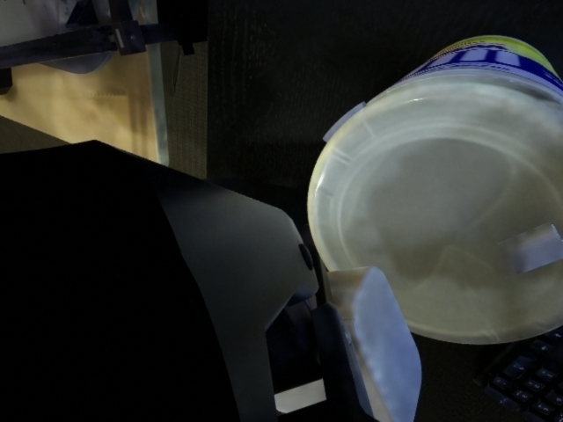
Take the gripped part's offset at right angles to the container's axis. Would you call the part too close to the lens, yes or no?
No
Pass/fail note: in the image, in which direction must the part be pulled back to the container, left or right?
Right
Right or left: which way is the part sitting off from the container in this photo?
left
